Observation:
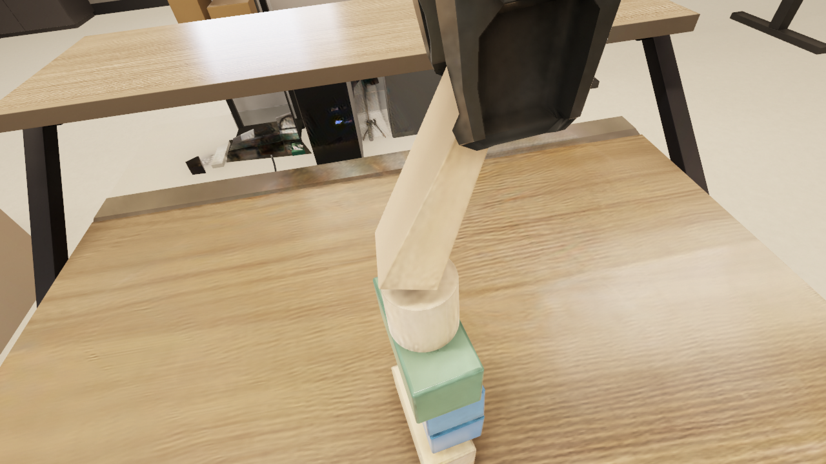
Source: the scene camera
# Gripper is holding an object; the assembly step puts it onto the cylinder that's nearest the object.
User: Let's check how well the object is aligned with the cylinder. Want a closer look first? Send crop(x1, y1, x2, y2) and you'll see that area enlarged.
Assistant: crop(260, 50, 560, 350)
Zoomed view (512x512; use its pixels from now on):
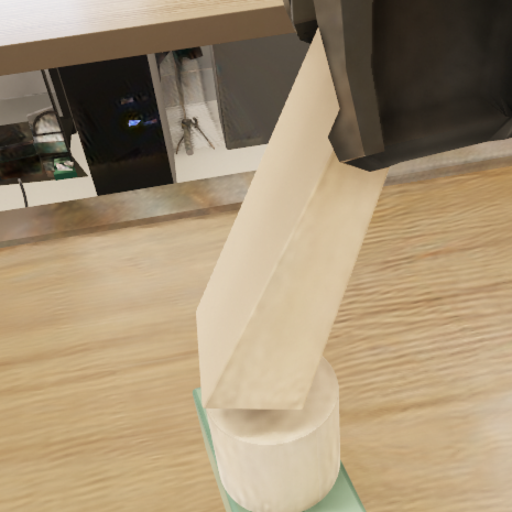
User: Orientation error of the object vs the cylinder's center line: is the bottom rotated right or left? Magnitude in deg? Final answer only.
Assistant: left, 20°
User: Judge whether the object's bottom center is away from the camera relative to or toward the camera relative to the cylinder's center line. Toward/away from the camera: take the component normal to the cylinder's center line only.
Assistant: away
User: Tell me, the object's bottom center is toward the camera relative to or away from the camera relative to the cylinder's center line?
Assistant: away
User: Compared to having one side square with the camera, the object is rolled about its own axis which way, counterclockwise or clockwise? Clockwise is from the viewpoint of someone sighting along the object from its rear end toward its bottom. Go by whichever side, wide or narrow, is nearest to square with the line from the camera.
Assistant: counterclockwise
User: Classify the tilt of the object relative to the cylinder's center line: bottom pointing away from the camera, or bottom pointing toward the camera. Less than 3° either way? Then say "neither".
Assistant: neither
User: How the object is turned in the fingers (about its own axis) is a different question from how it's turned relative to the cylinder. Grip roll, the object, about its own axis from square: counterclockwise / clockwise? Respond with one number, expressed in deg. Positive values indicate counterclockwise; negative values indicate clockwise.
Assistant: -3
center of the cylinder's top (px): (270, 386)
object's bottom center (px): (241, 361)
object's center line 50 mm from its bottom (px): (316, 158)
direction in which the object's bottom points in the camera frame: [-0.27, 0.72, 0.65]
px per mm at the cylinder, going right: 4.6
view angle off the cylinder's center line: 38°
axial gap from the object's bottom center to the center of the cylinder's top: 7.3 mm
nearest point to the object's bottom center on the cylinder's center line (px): (268, 365)
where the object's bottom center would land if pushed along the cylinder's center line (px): (244, 382)
